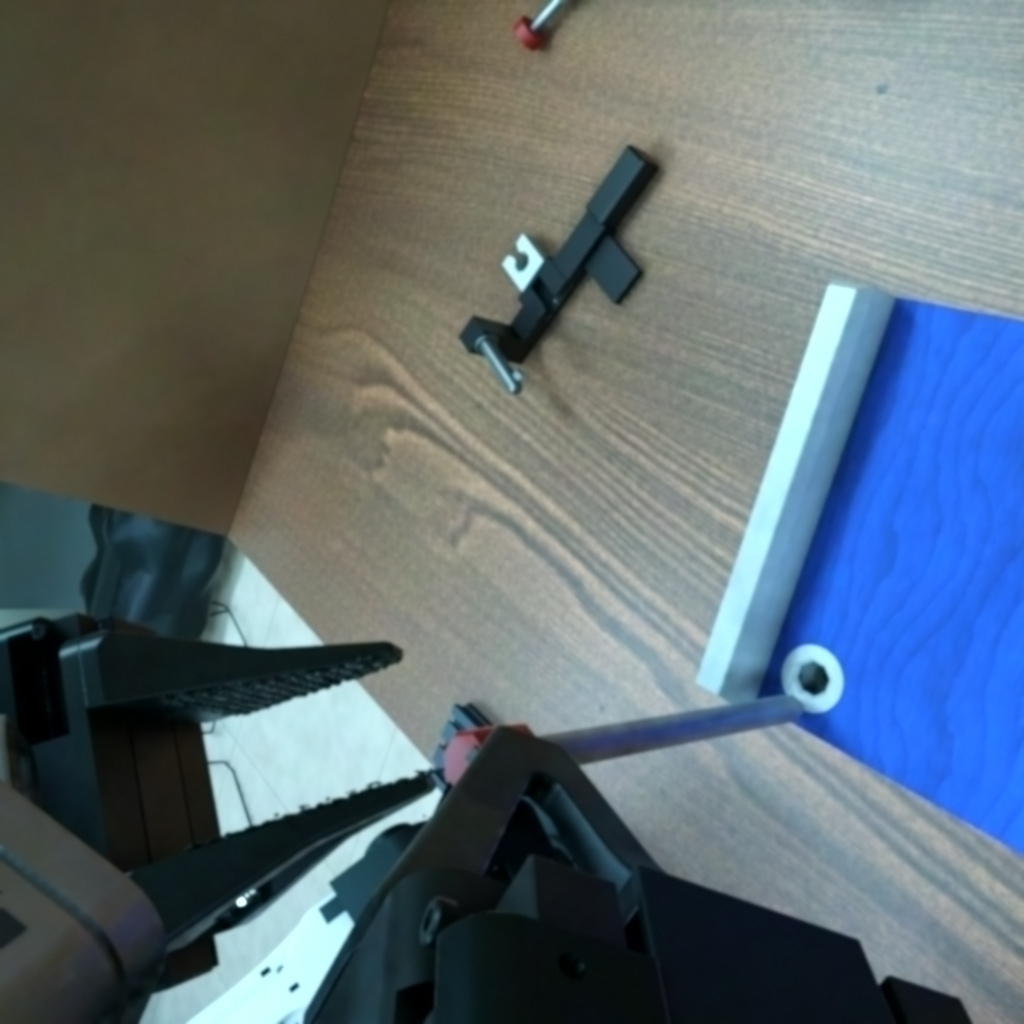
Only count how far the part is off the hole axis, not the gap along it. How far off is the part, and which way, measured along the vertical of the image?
6.9 mm toward the bottom
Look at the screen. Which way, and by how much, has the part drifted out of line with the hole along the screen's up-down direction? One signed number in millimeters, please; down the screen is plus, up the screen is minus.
+6.9 mm
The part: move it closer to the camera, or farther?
Closer
